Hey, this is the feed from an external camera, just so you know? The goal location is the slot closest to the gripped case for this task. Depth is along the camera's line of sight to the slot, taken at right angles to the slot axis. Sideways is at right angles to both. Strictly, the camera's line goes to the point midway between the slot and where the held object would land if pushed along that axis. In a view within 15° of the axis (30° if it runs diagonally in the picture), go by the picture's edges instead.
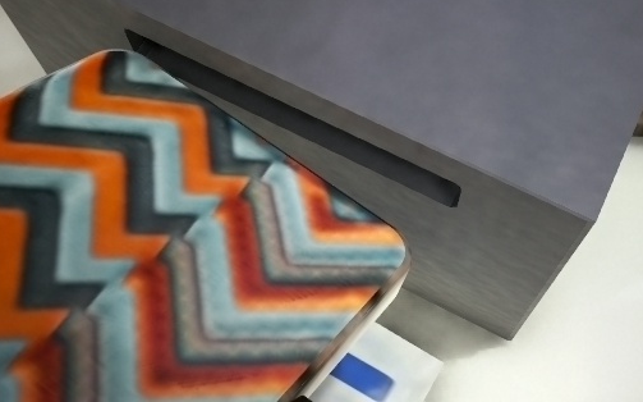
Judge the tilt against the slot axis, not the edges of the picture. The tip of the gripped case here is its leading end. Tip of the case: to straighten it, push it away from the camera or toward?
Toward
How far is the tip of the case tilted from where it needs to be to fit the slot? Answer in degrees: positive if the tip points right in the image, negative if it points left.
+16.1°
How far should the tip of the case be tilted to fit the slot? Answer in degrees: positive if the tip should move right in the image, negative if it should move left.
-16.1°
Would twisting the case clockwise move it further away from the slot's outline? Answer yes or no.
Yes
